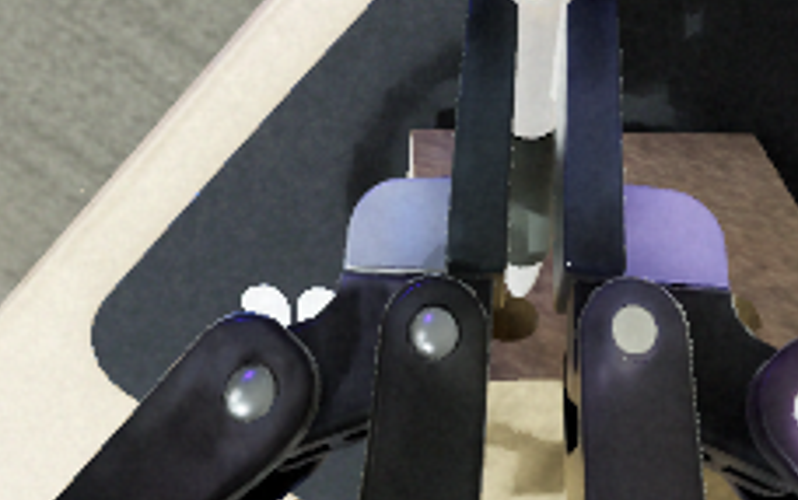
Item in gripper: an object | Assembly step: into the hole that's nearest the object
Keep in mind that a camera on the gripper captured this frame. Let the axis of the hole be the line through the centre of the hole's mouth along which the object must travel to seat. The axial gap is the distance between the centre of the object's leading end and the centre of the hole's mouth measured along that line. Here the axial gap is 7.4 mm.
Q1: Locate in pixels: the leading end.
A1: (518, 287)
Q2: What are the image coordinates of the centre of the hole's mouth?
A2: (507, 316)
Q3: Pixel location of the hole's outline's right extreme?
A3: (538, 320)
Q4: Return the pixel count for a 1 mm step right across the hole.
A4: 5.0
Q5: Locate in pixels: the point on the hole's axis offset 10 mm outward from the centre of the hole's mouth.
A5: (511, 276)
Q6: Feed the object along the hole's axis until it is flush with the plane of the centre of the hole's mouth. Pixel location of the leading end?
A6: (515, 317)
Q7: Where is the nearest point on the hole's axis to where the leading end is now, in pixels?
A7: (510, 286)
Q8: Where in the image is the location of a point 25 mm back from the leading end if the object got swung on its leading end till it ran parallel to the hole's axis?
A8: (531, 181)
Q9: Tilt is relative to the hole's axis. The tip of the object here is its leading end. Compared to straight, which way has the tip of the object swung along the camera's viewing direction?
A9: Away from the camera
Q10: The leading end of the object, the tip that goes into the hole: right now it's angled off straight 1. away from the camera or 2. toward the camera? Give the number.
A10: 1
